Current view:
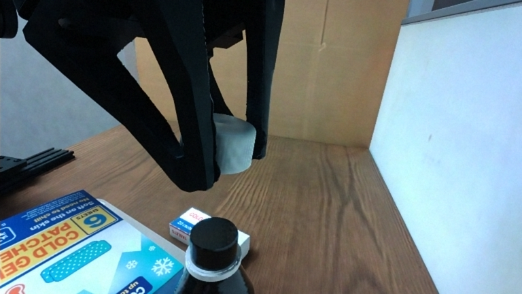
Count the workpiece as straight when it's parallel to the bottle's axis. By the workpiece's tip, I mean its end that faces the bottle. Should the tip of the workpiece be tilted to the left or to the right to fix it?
The tip should be tilted to the right.
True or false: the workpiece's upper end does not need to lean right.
true
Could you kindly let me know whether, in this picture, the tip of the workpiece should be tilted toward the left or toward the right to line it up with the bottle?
The tip should be tilted toward the right.
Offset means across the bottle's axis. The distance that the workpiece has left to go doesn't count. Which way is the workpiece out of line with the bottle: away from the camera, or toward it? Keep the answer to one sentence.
It is out of line toward the camera.
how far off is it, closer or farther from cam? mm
closer, 7.2 mm
